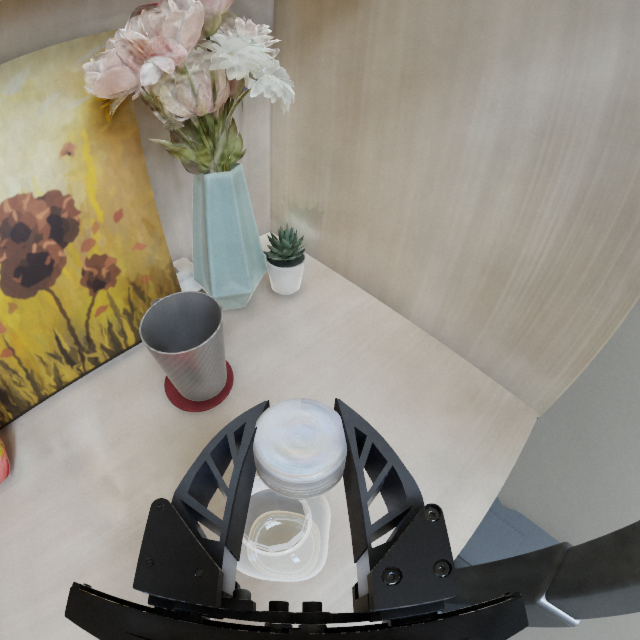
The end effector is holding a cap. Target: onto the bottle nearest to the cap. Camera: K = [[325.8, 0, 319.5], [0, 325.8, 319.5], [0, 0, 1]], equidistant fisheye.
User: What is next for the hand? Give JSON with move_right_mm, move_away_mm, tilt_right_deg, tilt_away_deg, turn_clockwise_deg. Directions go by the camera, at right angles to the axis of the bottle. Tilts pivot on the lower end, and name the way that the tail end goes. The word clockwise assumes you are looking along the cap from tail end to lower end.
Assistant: {"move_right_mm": -16.6, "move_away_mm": -21.3, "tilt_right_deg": 0, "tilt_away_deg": -5, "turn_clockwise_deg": 0}

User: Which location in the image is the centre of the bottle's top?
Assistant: [269, 511]

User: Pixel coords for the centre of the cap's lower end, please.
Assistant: [300, 457]

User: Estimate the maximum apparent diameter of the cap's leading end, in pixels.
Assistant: 92 px

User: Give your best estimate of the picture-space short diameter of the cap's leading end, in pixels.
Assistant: 80 px

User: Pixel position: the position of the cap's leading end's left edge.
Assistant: [254, 461]

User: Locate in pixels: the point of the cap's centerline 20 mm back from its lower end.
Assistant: [300, 435]

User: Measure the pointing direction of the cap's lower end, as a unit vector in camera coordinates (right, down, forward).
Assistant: [-0.05, 0.77, 0.64]

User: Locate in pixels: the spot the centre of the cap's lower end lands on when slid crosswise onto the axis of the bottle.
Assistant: [267, 507]

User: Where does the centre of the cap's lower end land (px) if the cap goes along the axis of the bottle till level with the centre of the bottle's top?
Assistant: [300, 465]

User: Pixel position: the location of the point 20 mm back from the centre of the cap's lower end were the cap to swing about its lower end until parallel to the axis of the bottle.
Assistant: [300, 439]

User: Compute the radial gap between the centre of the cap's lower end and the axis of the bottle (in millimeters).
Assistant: 27 mm
